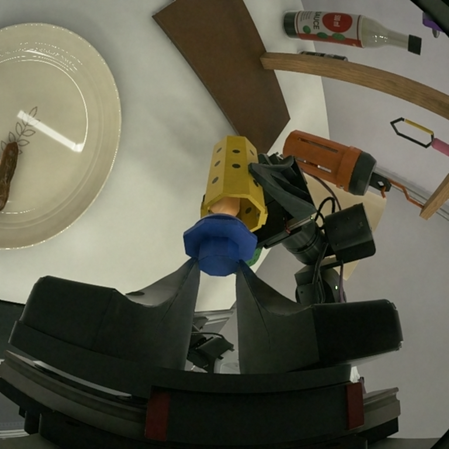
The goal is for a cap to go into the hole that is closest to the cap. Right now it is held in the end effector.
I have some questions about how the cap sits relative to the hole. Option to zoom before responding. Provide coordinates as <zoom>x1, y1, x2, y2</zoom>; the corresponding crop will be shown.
<zoom>140, 180, 260, 300</zoom>
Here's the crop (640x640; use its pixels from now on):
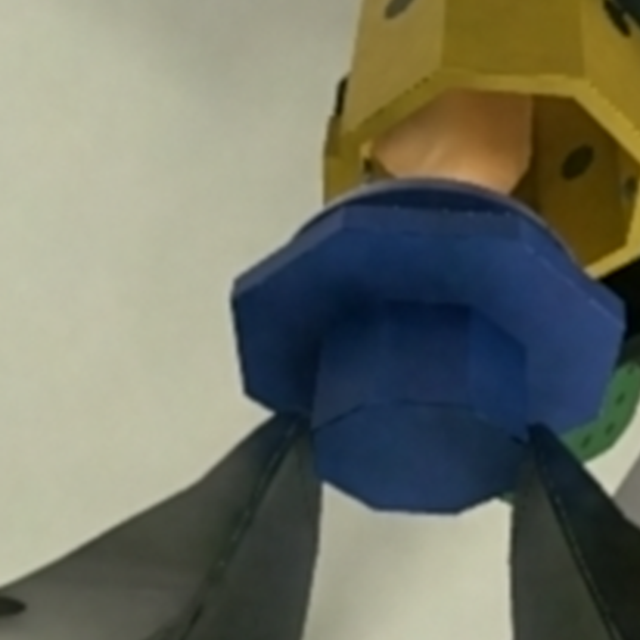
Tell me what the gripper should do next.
Shift the cap 9 mm right and 6 mm away from the camera. Then guide it straight in.
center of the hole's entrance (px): [498, 197]
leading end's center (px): [430, 271]
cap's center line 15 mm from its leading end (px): [423, 365]
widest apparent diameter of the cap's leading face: 277 px
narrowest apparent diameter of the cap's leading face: 184 px
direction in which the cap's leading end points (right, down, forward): [0.04, -0.73, 0.68]
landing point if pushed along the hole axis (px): [437, 167]
